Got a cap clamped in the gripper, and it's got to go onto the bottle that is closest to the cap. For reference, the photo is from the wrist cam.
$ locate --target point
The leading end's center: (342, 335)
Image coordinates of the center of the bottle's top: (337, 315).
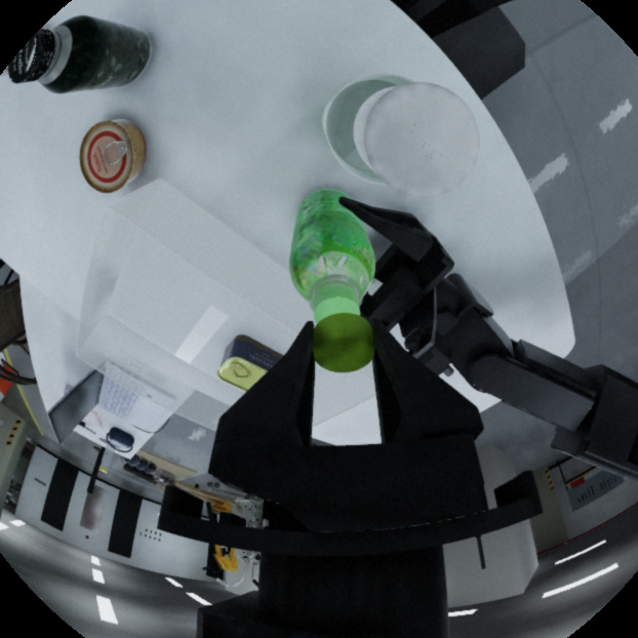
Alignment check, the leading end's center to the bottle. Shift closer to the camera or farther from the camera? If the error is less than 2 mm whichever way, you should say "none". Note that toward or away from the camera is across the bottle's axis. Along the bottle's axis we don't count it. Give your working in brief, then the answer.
Leading end at (342, 335), bottle at (337, 315)
Gap along the axis ≈ 15.4 mm
Pushed straight on, it lands at (341, 314)
Its miss has a component of 0.3 px closer to the camera
Scale that way ≈ 1.37 px/mm
Offset = 0.3 / 1.37 = 0.2 mm
So: none

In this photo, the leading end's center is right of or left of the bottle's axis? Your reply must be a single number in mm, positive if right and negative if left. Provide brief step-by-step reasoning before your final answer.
Leading end at (342, 335), bottle at (337, 315)
Gap along the axis ≈ 15.4 mm
Pushed straight on, it lands at (341, 314)
Its miss has a component of 4.0 px right
Scale that way ≈ 1.83 px/mm
Offset = 4.0 / 1.83 = 2.2 mm
So: +2.2
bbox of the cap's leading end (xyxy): [313, 312, 372, 353]
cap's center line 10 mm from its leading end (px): (343, 350)
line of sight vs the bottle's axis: 42°
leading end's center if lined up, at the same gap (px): (338, 335)
